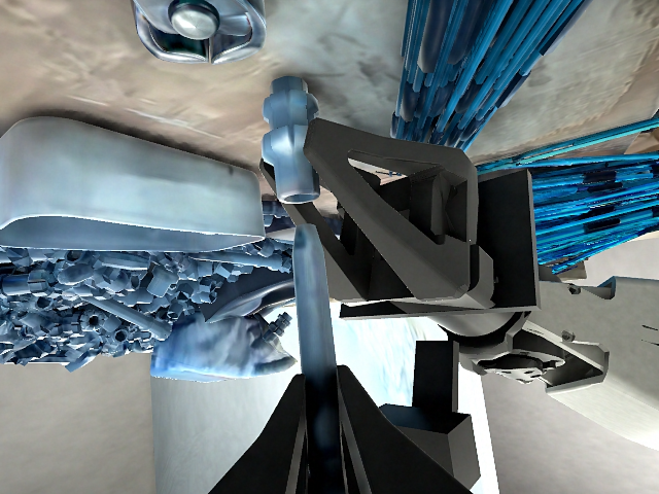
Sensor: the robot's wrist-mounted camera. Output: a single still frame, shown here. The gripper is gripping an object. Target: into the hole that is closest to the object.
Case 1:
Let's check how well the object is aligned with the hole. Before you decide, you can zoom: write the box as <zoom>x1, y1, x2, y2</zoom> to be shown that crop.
<zoom>180, 130, 410, 360</zoom>
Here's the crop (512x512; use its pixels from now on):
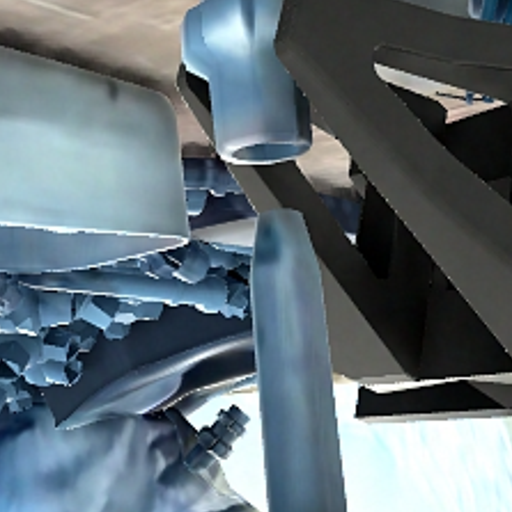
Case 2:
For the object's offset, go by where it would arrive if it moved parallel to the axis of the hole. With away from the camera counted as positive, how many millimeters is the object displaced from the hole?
-5.9 mm
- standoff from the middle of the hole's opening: 11.7 mm
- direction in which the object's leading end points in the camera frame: [-0.11, -0.95, 0.28]
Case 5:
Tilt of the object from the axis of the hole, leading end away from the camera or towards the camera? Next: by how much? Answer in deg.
9 deg away
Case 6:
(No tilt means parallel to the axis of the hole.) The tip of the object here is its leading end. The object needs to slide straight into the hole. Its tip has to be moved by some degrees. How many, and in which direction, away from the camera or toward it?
9 degrees, toward the camera.
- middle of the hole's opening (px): [265, 152]
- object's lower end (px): [278, 216]
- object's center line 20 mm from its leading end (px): [292, 348]
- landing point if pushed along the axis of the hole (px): [270, 141]
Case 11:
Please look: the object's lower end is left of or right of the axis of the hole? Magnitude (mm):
1.0 mm right
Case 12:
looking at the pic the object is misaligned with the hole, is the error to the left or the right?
to the right
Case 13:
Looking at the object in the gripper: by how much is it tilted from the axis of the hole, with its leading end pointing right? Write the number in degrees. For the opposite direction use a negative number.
1
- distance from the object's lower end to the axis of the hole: 6.0 mm
